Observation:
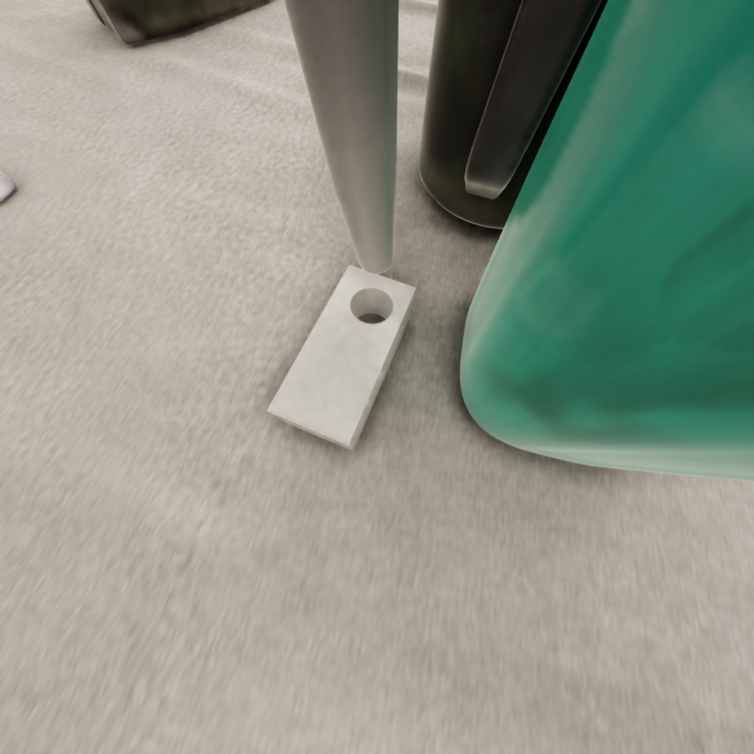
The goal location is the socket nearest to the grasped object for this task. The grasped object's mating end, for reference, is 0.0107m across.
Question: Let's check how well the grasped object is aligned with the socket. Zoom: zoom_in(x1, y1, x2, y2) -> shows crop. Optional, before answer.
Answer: zoom_in(220, 80, 530, 390)
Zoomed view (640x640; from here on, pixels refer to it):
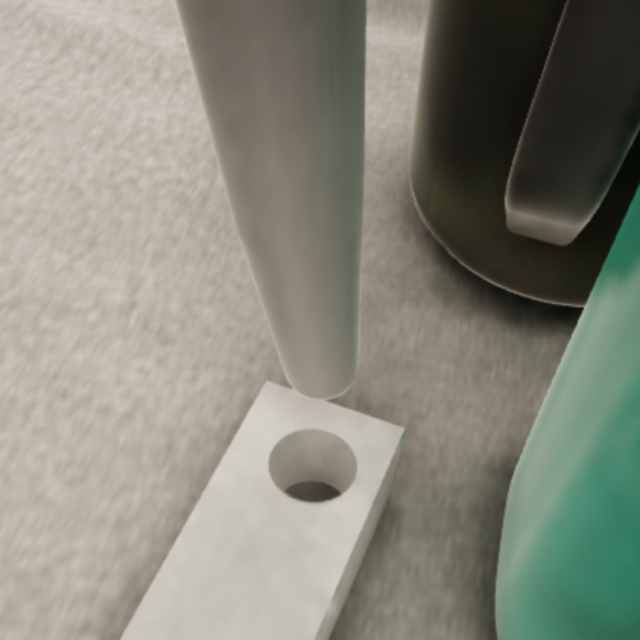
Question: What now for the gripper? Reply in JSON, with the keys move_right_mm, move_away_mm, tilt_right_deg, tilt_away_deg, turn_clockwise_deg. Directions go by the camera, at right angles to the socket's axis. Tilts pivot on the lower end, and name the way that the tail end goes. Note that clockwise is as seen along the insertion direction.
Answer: {"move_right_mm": -1.0, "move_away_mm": -3.1, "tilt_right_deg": 6, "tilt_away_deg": 6, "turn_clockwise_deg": 0}
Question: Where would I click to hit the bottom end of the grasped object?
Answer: (322, 375)
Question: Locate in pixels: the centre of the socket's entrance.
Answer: (312, 464)
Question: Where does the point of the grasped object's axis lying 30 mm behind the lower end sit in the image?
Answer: (289, 98)
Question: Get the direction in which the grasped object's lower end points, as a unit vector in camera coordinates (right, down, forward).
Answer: [0.08, 0.25, 0.96]
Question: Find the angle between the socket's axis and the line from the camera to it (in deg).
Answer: 36 degrees
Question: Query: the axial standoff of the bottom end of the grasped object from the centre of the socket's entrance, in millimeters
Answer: 14.6 mm
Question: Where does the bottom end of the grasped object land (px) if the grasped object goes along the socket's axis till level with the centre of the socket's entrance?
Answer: (320, 447)
